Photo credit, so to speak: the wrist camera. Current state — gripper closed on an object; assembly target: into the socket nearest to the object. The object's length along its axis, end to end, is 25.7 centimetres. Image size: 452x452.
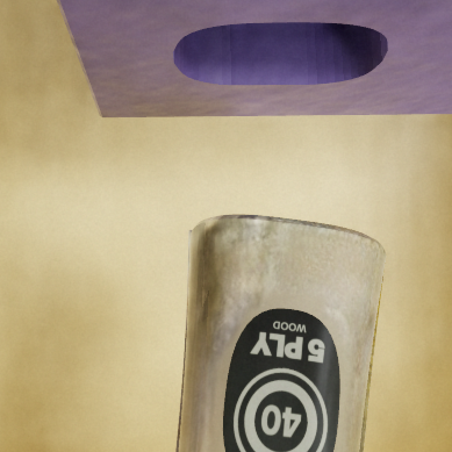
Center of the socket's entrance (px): x=280, y=57
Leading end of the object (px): x=286, y=244
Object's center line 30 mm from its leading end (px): x=265, y=424
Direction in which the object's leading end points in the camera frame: [0.12, -0.85, 0.50]
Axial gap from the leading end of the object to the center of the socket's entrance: 0.032 m
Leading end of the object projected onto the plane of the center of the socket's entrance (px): x=279, y=66
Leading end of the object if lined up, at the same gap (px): x=288, y=239
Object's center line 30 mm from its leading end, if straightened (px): x=294, y=429
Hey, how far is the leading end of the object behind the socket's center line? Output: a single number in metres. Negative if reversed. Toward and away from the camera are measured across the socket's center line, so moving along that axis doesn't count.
0.005
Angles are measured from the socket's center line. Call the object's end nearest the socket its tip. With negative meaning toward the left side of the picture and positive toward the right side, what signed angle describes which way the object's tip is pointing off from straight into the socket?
+8.4°
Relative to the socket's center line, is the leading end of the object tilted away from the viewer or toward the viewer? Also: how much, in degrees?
Away, 14.5 deg
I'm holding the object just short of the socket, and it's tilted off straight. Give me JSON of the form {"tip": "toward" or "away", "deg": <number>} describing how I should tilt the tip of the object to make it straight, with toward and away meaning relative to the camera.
{"tip": "toward", "deg": 14.5}
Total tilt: 16.7 deg
